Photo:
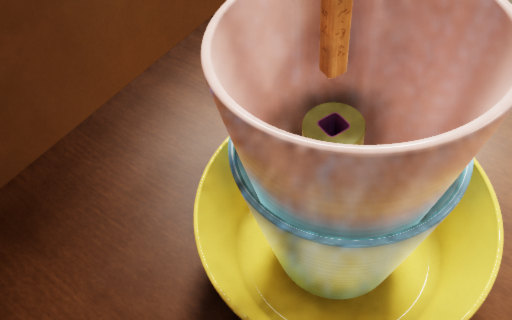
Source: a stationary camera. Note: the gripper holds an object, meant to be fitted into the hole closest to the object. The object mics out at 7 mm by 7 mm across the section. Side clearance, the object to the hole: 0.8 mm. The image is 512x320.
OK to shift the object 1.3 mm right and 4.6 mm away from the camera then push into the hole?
No. That move goes the wrong way. Twist the object 5° counterclockwise, as seen from its top. Move the object 1.3 mm right and 4.6 mm toward the camera. Then push it straight in.
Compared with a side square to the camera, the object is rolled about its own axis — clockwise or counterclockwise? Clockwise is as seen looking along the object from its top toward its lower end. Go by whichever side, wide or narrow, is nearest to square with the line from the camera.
counterclockwise
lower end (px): x=332, y=70
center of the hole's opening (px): x=333, y=124
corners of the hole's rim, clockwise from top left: x=316, y=122, x=335, y=111, x=351, y=126, x=331, y=137
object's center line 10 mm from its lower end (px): x=334, y=44
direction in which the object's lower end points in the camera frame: [0.12, 0.60, 0.79]
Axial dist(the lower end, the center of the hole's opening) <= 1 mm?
no
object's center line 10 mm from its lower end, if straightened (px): x=333, y=44
